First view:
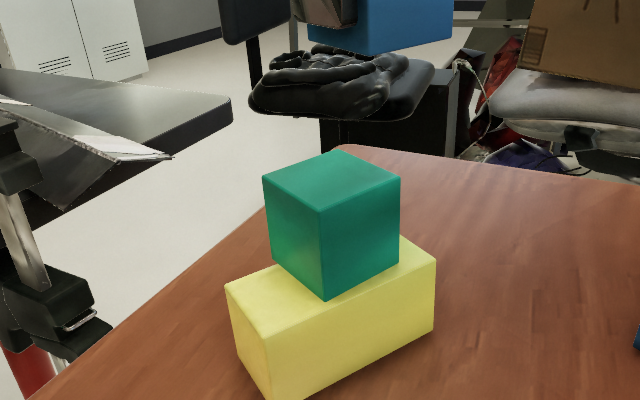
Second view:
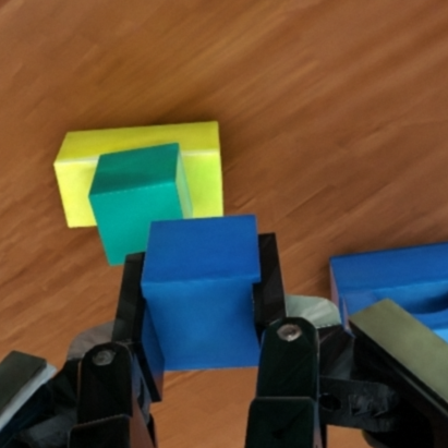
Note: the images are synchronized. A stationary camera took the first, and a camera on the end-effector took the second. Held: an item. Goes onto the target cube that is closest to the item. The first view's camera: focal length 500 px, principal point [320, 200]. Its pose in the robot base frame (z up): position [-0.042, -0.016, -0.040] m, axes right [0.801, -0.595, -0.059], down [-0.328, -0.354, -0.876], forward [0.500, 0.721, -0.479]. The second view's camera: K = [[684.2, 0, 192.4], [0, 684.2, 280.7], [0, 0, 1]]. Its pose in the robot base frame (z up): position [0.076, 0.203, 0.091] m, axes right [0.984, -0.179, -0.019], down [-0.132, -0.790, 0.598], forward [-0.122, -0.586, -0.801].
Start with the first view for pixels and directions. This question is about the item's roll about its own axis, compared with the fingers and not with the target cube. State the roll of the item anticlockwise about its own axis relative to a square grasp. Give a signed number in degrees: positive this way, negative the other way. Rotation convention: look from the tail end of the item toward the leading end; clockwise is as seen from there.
-6
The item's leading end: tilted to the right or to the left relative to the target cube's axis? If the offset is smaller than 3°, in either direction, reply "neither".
neither
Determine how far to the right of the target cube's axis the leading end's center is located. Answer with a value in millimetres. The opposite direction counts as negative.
+14.7
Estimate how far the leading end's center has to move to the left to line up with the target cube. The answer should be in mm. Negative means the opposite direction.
+14.7
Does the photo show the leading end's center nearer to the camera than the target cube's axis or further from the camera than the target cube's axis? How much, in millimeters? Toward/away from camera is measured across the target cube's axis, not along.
19.0 mm further
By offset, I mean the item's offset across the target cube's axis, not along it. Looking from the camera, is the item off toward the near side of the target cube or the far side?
Far side
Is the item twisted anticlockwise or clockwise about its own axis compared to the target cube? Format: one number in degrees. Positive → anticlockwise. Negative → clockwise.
-5
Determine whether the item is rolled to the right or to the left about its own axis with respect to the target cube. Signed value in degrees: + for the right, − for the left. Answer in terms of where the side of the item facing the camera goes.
-5
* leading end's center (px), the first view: [377, 39]
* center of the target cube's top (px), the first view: [329, 175]
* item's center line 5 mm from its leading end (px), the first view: [377, 21]
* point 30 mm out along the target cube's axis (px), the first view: [323, 70]
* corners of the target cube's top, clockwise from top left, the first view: [259, 174], [338, 147], [402, 175], [318, 211]
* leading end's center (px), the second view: [207, 261]
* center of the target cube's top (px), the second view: [140, 226]
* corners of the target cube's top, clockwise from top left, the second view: [86, 195], [175, 181], [192, 255], [109, 267]
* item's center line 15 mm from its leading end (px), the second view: [206, 293]
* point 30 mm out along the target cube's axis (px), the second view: [132, 280]
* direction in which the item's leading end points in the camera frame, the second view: [0.03, -0.60, 0.80]
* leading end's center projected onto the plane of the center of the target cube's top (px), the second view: [207, 202]
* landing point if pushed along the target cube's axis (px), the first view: [377, 147]
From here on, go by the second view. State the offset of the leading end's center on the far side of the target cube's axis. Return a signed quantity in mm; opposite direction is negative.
-11.3
